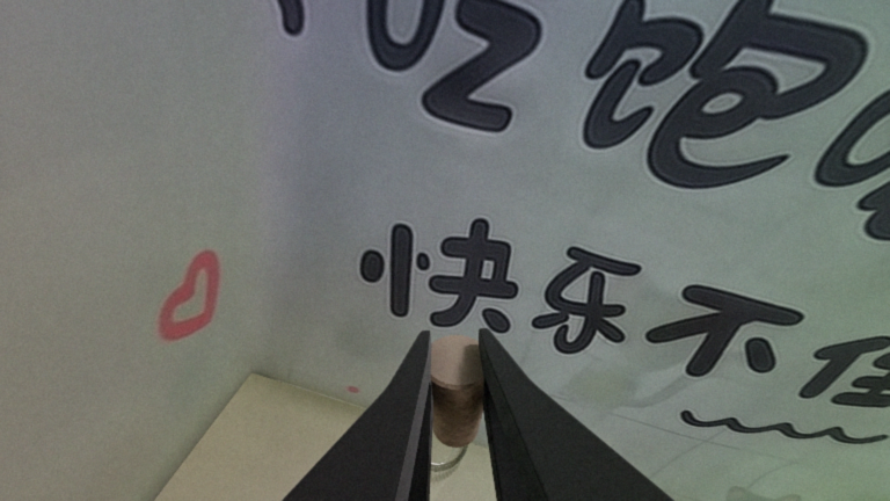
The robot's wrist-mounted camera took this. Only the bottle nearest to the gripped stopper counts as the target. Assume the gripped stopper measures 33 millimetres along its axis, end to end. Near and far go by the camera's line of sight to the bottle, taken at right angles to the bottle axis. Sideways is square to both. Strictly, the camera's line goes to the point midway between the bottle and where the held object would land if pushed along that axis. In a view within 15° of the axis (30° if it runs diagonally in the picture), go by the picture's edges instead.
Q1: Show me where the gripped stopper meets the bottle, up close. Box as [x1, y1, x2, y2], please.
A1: [370, 341, 530, 501]
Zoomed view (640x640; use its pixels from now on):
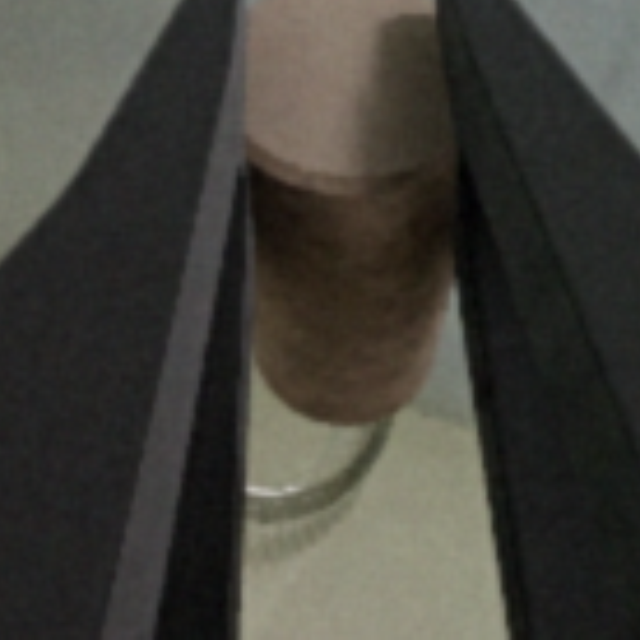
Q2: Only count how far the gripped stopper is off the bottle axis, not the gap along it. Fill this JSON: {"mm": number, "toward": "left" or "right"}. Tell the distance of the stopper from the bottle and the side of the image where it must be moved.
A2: {"mm": 6.4, "toward": "left"}
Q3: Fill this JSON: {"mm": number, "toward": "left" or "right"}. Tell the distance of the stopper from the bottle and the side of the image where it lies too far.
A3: {"mm": 6.4, "toward": "right"}
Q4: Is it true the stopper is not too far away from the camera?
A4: No
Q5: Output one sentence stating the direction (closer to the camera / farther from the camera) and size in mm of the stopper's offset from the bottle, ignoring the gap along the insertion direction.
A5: The stopper is 3.7 mm farther from the camera.
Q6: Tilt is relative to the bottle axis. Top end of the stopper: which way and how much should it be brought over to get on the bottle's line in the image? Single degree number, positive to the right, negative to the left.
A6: 18°
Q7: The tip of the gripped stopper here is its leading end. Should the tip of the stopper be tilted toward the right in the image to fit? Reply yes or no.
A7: no
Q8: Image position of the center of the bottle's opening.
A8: (258, 343)
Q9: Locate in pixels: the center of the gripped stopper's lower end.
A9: (344, 341)
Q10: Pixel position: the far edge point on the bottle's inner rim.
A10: (315, 251)
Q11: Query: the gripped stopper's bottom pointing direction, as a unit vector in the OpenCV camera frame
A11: [0.00, 0.89, 0.46]
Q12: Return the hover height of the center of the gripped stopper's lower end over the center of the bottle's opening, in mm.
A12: 2.5
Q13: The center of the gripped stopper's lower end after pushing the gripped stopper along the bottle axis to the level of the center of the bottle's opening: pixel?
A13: (335, 354)
